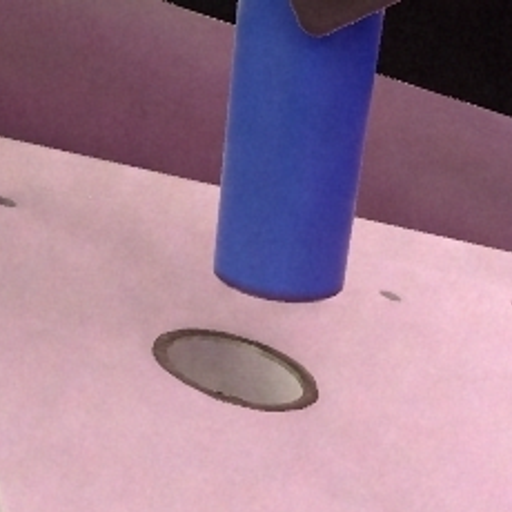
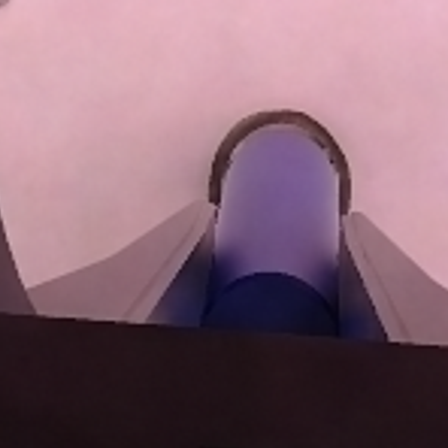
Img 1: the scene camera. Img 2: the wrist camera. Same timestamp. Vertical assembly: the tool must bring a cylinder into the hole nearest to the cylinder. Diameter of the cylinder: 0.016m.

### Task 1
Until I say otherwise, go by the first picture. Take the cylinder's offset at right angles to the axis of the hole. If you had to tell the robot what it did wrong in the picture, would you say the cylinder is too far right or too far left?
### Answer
I'd say it's too far right.

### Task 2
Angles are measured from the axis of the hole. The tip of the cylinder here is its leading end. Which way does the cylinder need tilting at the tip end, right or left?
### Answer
Left

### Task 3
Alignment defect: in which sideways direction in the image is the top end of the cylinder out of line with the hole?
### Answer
Left
